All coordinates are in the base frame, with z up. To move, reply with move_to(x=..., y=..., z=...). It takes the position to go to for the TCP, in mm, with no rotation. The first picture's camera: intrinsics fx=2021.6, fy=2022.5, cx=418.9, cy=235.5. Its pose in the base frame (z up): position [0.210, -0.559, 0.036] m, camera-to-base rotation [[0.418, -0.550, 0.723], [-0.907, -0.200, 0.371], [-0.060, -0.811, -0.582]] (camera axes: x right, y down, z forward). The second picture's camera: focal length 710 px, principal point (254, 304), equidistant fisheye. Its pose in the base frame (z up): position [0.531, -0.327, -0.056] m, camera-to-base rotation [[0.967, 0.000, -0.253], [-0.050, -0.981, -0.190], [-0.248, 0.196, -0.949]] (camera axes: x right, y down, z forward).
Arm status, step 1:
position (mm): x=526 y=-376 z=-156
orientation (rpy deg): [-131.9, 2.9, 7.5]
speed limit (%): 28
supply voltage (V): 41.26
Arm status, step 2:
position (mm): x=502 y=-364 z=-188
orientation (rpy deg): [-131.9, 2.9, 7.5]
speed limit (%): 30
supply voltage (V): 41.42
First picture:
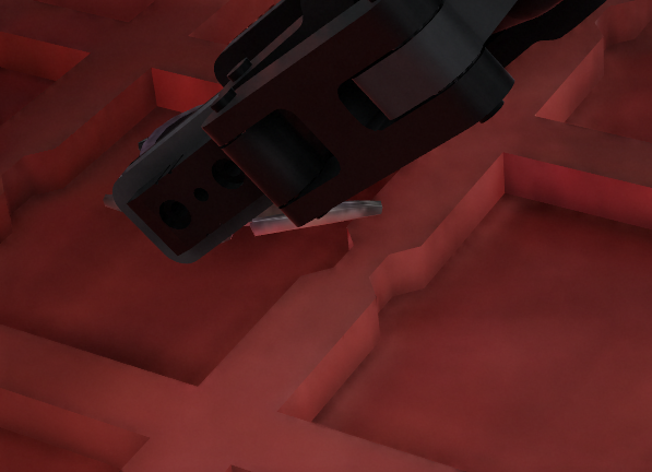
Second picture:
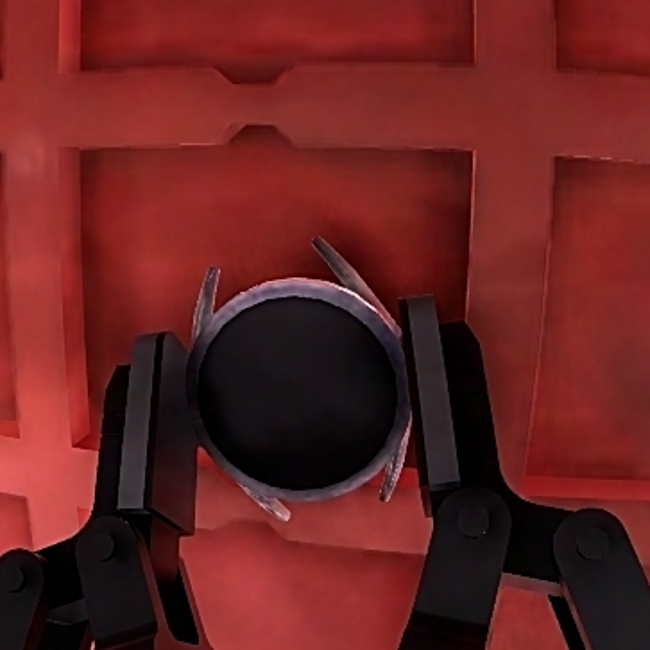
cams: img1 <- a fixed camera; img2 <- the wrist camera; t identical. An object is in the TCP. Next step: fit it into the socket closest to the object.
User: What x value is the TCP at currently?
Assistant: 502 mm
